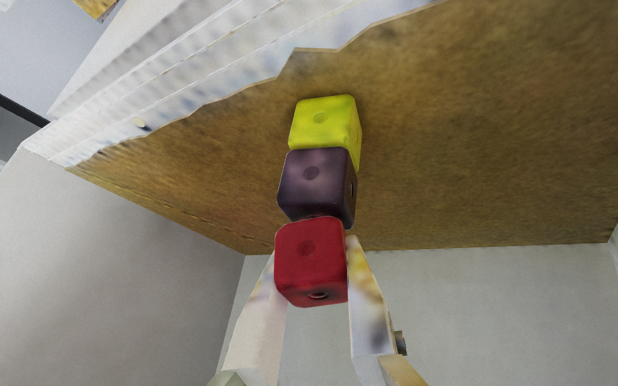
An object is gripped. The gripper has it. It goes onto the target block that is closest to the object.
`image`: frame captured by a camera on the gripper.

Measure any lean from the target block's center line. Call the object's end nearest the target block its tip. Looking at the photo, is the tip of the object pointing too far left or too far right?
It's pointing too far left.
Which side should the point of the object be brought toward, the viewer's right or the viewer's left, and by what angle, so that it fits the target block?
The viewer's right, 10°
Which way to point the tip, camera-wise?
Toward the camera.
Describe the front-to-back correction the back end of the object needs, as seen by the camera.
Leaning away from the camera
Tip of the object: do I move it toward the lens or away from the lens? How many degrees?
Toward the lens, 11°
